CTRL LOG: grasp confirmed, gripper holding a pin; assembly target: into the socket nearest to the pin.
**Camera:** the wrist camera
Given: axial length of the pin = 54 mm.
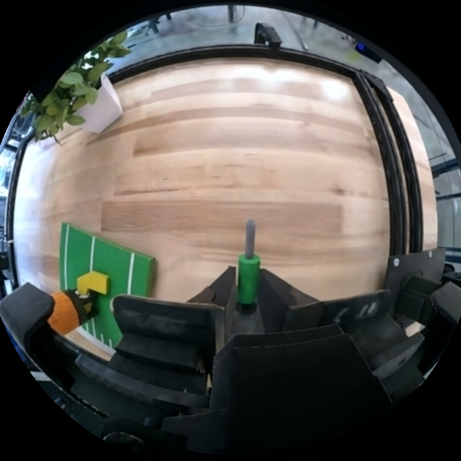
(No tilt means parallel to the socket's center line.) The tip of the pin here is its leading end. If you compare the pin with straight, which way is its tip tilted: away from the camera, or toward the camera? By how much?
Toward the camera, 7 degrees
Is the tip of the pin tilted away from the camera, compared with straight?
No
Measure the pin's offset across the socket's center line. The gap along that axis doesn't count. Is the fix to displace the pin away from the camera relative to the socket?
No
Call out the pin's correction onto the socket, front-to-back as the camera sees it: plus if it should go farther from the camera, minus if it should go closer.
-2.8 mm
